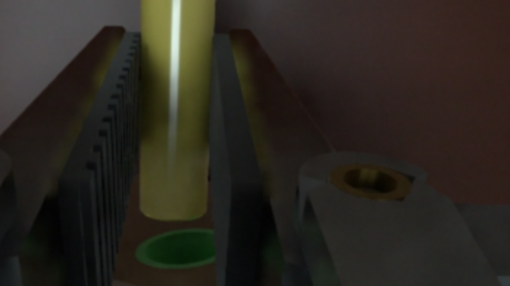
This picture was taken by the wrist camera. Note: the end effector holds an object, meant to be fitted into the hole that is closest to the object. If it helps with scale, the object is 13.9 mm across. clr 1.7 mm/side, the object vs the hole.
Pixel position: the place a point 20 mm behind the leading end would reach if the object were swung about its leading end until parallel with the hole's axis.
[161, 124]

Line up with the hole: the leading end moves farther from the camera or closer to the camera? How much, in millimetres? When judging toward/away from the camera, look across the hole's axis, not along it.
0.4 mm closer

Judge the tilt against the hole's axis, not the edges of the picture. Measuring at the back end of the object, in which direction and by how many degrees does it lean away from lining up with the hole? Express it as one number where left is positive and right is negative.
-8°

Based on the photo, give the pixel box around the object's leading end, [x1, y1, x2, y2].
[142, 209, 203, 227]

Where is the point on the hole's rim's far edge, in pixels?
[182, 232]

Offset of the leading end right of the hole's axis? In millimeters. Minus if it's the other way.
-1.8

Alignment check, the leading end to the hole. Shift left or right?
right

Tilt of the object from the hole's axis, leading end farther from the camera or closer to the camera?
closer

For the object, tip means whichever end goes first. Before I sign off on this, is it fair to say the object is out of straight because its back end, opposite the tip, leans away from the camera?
Yes

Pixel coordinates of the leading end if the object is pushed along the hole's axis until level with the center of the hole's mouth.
[176, 247]

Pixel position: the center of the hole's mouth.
[184, 247]

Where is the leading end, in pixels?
[173, 218]

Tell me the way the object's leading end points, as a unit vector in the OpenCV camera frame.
[-0.03, 0.95, 0.31]

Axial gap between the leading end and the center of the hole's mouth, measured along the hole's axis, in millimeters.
6.8 mm
